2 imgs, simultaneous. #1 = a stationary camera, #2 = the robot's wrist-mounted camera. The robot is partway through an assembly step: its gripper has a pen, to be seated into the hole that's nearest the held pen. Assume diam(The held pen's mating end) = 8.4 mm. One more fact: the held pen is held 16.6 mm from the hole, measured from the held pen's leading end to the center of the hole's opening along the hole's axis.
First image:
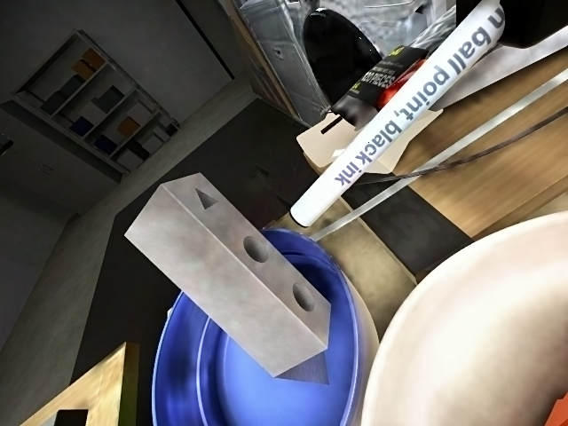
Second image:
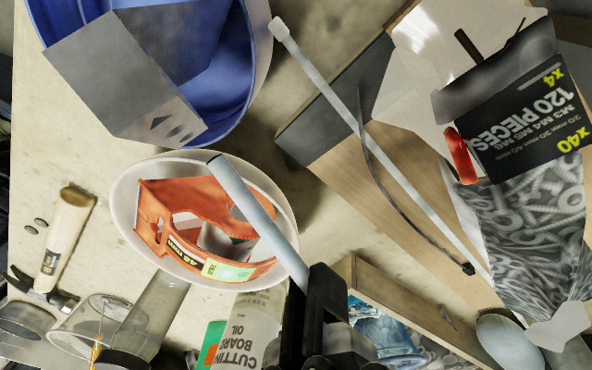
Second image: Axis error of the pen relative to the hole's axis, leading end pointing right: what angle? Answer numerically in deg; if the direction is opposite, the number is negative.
1.1
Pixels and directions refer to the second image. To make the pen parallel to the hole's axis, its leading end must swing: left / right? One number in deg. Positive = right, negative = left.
-1.1
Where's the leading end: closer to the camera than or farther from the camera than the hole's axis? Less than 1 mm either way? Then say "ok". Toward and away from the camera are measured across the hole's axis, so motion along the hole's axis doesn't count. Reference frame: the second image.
Farther
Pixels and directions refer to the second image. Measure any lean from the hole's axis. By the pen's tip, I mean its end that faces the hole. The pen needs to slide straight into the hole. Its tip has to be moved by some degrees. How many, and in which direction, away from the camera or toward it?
4.7 degrees, toward the camera.
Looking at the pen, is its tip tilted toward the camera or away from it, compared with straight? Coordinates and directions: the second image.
away
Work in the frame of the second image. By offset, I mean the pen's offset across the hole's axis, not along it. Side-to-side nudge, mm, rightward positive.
-4.5 mm
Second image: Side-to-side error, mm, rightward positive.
4.5 mm
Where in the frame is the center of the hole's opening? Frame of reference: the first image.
(256, 249)
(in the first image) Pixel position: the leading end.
(298, 219)
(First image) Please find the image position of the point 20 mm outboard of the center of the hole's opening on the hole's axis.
(297, 211)
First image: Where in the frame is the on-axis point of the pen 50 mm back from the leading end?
(430, 81)
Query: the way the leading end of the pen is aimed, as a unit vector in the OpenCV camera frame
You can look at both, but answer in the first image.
[-0.62, 0.68, 0.40]
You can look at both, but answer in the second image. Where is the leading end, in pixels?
(213, 158)
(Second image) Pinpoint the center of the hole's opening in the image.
(177, 130)
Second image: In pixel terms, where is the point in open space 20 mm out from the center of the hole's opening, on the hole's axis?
(209, 171)
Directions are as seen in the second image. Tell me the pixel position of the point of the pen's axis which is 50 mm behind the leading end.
(284, 251)
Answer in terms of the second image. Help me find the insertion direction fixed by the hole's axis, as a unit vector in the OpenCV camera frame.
[-0.58, -0.79, -0.19]
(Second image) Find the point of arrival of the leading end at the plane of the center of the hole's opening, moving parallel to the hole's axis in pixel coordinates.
(187, 124)
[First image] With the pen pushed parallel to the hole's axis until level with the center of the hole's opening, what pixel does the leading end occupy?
(265, 248)
